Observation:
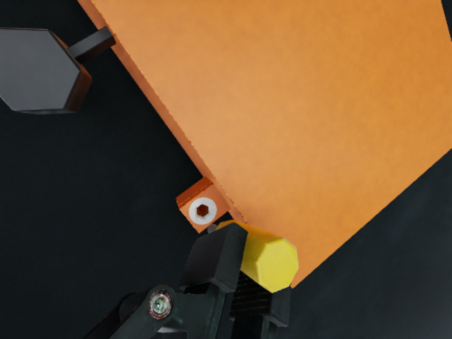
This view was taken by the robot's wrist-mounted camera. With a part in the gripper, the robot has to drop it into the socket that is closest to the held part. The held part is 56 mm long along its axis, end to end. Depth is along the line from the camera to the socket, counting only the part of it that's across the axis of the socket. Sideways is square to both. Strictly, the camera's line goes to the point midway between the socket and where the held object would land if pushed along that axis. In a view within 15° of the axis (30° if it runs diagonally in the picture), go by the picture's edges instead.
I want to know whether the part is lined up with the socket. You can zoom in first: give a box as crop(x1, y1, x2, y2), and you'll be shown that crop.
crop(160, 170, 260, 270)
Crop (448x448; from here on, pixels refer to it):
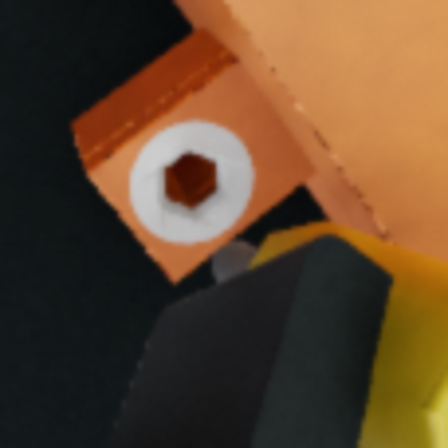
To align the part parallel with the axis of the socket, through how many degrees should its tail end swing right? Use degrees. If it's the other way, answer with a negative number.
-12
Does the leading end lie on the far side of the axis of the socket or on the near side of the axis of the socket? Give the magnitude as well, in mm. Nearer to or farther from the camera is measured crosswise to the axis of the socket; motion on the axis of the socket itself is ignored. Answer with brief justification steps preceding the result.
Leading end at (222, 257), socket at (192, 183)
Gap along the axis ≈ 11.1 mm
Pushed straight in, it lands at (201, 220)
Its miss has a component of 36.7 px to the far side
Scale that way ≈ 7.79 px/mm
Offset = 36.7 / 7.79 = 4.7 mm
=> 4.7 mm to the far side
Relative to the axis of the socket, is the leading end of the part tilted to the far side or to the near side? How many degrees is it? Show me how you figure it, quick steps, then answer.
Leading end at (222, 257)
30 mm back along its center line: (343, 323)
If it were straight, that would be at (303, 399)
The difference has a component of 34.4 px to the near side
At about 10.54 px/mm, that's 34.4 / 10.54 = 3.3 mm
Its tail end leans asin(3.3 / 30) = 6° that way, so its leading end points to the far side
=> 6 degrees to the far side
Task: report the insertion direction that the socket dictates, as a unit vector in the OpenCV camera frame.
[-0.29, -0.15, 0.94]
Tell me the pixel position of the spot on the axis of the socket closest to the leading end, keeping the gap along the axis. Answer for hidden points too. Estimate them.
(212, 216)
